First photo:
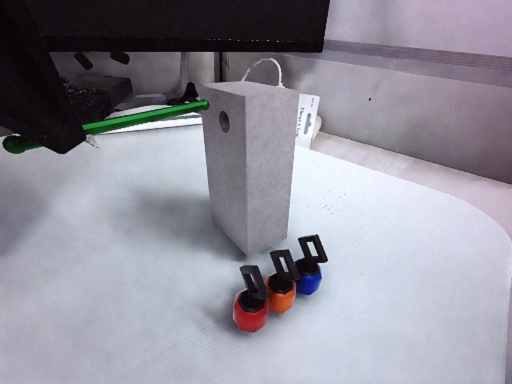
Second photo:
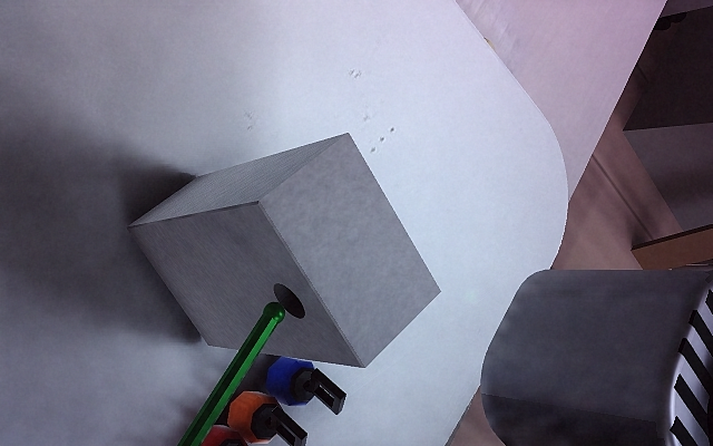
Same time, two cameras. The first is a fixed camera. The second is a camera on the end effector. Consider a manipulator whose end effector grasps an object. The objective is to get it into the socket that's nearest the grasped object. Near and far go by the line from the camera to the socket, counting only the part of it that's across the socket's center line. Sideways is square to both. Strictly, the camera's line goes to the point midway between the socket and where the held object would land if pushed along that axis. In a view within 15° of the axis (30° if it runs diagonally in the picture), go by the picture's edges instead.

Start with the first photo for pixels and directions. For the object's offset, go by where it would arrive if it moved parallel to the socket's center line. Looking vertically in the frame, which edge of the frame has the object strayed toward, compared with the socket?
The top edge

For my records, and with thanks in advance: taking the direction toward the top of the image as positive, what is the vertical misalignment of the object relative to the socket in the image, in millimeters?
+9.5 mm

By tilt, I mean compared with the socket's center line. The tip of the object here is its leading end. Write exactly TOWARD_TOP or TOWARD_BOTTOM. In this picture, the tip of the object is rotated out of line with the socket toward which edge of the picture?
TOWARD_TOP

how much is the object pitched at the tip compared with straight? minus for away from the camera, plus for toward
-16°

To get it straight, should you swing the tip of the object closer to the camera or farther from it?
closer

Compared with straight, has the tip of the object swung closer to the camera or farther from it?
farther

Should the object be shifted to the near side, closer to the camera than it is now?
Yes

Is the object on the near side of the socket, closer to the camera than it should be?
No

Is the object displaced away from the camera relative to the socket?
Yes
